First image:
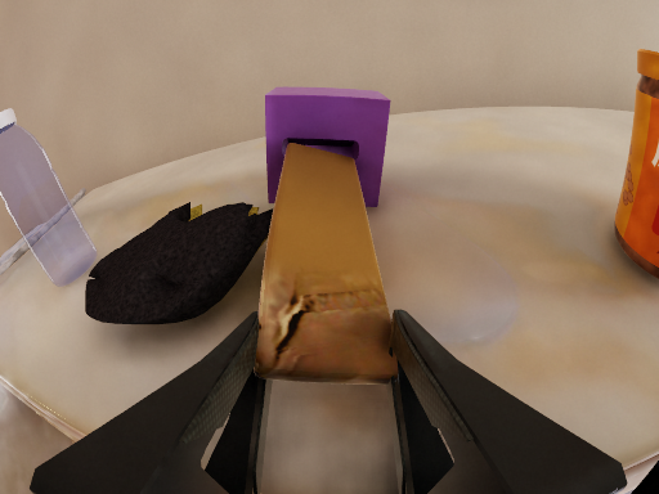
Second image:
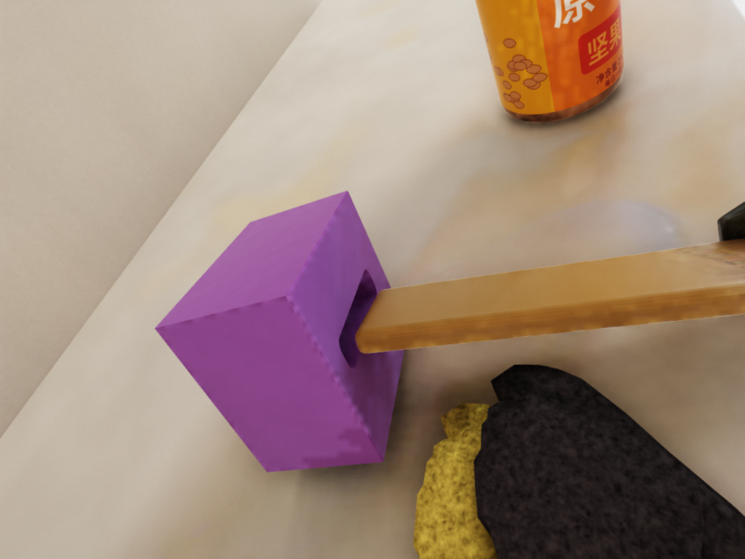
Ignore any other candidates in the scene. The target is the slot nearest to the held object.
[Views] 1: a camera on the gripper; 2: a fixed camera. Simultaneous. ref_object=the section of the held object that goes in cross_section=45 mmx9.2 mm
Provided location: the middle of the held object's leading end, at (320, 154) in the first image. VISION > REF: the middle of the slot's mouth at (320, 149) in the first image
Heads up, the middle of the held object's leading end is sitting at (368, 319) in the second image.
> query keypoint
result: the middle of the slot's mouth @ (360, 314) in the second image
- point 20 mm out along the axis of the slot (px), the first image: (320, 159)
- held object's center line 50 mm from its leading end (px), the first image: (322, 195)
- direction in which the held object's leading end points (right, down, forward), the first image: [-0.04, -0.67, 0.74]
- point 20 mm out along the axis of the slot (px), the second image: (409, 304)
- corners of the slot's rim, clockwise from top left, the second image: (365, 265), (378, 292), (353, 374), (337, 344)
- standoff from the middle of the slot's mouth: 2 mm
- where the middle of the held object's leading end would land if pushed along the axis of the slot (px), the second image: (363, 320)
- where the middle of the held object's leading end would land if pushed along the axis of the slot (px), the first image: (320, 153)
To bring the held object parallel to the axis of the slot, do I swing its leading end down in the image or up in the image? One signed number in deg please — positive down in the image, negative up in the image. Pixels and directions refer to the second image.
+5
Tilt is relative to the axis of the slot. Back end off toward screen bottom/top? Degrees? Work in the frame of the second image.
Toward screen bottom, 5°
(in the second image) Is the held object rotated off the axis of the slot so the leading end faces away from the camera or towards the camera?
towards
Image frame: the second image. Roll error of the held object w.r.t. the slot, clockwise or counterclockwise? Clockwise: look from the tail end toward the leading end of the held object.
clockwise
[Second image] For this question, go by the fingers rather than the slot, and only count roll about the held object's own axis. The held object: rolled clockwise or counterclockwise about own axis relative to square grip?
clockwise
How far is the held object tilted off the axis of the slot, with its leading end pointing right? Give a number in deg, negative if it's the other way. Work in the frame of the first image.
-2
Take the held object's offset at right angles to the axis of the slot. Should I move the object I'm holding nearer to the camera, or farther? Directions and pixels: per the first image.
I should move it nearer.
